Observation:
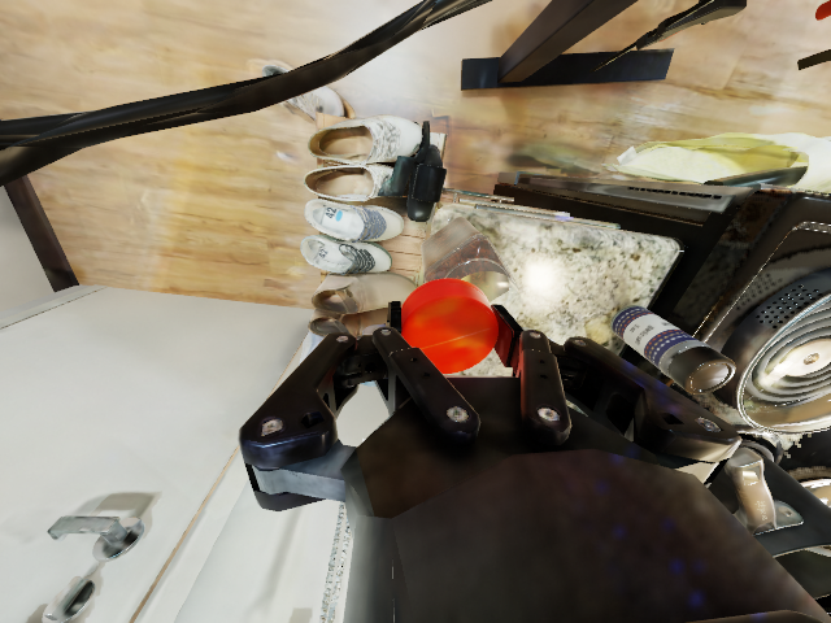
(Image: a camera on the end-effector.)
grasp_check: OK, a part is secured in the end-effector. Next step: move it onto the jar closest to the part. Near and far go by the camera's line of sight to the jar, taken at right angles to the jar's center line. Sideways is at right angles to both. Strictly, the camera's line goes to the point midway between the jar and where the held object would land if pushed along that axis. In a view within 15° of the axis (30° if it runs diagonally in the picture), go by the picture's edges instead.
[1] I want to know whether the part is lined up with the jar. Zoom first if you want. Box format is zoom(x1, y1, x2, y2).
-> zoom(310, 230, 570, 490)
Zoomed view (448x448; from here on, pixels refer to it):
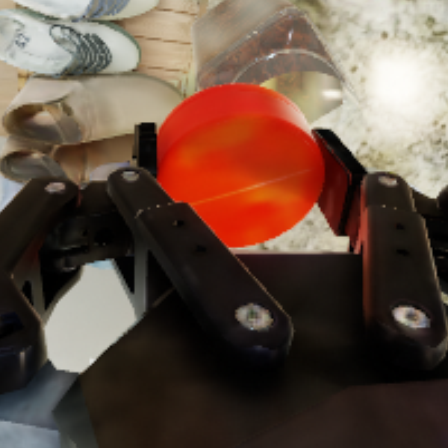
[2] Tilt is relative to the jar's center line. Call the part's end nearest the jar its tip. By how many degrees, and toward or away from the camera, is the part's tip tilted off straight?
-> 5 degrees, toward the camera.
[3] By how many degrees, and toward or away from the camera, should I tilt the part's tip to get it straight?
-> 5 degrees, away from the camera.
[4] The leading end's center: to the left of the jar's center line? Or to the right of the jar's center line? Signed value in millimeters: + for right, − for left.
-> -24.2
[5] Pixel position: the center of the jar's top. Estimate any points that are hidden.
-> (296, 133)
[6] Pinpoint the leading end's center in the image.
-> (231, 151)
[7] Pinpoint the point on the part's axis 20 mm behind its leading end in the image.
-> (240, 185)
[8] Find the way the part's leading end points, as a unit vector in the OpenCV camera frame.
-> [-0.05, -0.54, 0.84]
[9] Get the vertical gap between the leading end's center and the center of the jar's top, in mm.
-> 8.8 mm
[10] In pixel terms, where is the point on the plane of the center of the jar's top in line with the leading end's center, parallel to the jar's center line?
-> (229, 139)
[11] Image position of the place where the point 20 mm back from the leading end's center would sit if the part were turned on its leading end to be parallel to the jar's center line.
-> (238, 181)
